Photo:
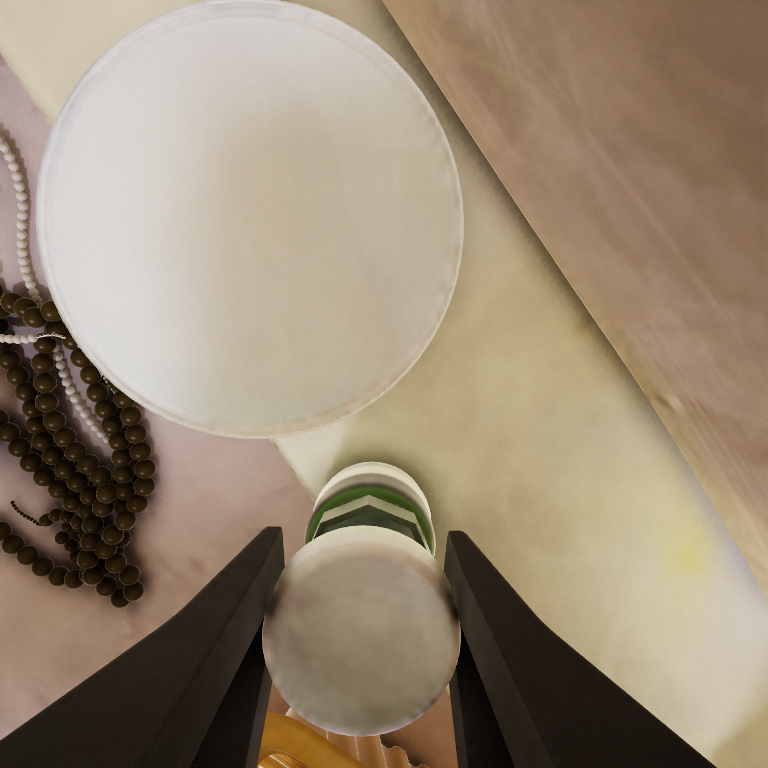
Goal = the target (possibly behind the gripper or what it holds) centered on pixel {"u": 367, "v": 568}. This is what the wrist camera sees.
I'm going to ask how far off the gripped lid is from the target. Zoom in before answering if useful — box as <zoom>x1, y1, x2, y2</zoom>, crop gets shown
<zoom>180, 418, 530, 768</zoom>
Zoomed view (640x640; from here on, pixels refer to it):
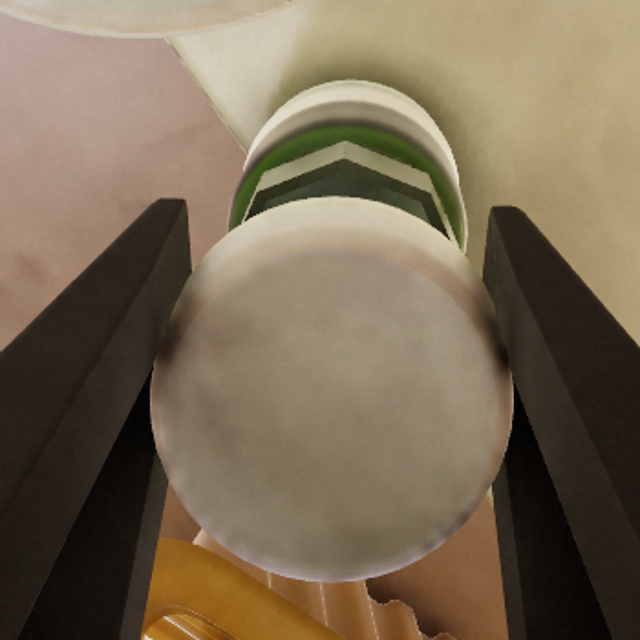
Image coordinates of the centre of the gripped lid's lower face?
(334,362)
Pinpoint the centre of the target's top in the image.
(343,275)
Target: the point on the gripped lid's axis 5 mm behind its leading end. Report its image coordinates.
(333,388)
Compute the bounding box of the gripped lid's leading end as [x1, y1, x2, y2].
[165, 195, 503, 525]
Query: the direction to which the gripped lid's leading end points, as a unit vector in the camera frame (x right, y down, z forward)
[-0.01, -0.07, 1.00]
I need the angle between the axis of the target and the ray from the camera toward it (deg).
25.9°
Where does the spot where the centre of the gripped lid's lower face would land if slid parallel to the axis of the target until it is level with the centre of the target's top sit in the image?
(341,278)
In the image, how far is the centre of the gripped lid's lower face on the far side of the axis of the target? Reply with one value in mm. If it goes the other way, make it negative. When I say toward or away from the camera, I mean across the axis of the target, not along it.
0.4
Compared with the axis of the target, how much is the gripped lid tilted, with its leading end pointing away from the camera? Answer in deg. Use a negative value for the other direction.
3.8
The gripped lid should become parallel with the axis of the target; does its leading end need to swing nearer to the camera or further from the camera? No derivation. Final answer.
nearer
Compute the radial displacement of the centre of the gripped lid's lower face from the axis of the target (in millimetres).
0.4 mm
